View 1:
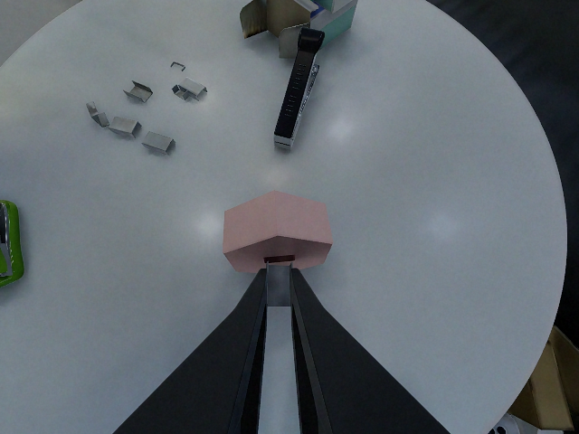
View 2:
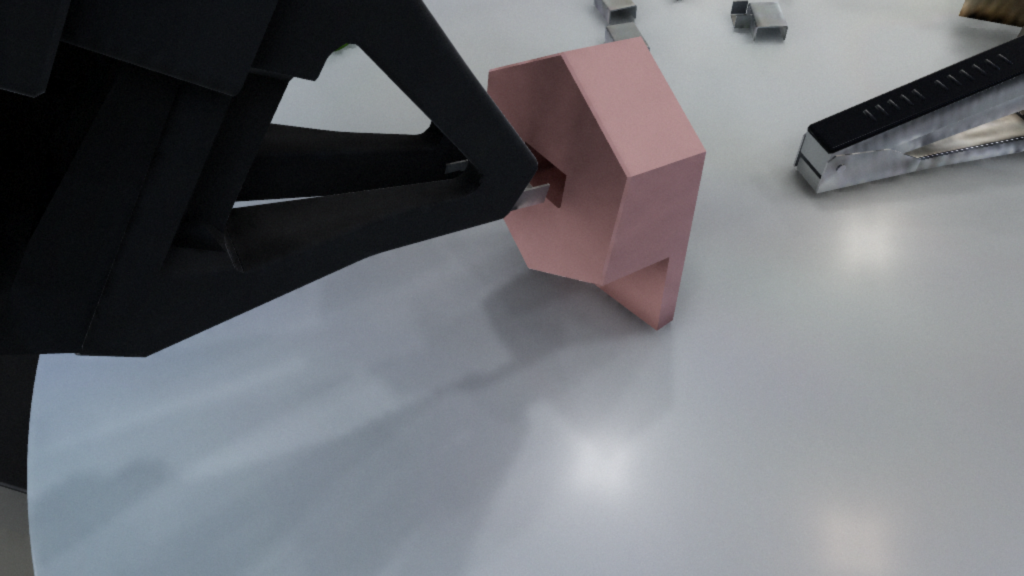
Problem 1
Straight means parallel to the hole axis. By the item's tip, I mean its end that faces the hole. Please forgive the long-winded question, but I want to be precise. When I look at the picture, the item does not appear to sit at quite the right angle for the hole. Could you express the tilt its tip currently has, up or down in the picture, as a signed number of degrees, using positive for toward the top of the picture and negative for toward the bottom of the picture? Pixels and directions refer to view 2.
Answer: -3°
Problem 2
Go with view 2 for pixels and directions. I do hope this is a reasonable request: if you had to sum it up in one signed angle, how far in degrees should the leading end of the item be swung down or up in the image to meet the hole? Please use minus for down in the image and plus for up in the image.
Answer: +3°
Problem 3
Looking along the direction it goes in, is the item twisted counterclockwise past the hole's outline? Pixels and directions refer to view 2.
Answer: No.
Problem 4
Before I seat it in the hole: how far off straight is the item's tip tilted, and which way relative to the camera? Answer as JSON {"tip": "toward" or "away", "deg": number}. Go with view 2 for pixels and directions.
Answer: {"tip": "toward", "deg": 2}
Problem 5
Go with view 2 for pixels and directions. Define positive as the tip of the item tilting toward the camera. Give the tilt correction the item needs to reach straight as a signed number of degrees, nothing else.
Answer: -2
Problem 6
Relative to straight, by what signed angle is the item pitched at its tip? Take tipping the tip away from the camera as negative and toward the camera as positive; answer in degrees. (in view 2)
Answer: +2°
